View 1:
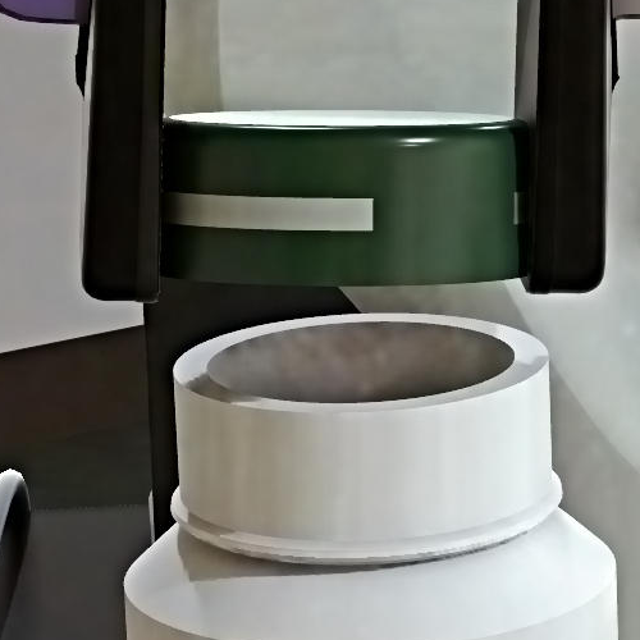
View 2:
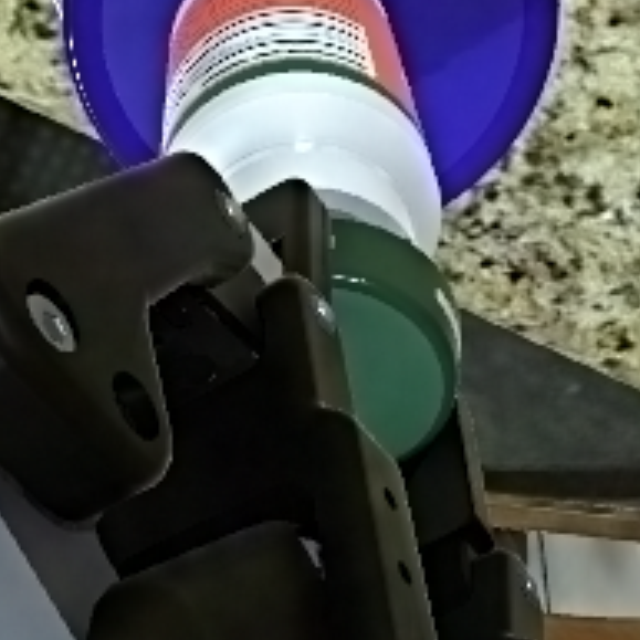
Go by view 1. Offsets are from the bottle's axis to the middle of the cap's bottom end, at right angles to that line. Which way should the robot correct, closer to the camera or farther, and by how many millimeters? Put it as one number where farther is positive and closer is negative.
+3 mm
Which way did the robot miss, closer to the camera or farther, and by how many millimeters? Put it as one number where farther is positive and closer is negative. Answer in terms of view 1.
-3 mm
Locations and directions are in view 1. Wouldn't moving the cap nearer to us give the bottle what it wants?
No
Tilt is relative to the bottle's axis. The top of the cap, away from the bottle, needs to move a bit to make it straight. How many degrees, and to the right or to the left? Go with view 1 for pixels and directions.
3° to the left
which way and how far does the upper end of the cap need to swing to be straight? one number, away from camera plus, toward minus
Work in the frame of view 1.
-10°
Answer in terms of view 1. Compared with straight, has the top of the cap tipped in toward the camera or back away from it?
It has tipped 10 degrees back away from the camera.
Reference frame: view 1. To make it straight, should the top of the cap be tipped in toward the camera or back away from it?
It should be tipped 10 degrees in toward the camera.
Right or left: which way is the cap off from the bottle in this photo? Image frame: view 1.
It's off to the left.
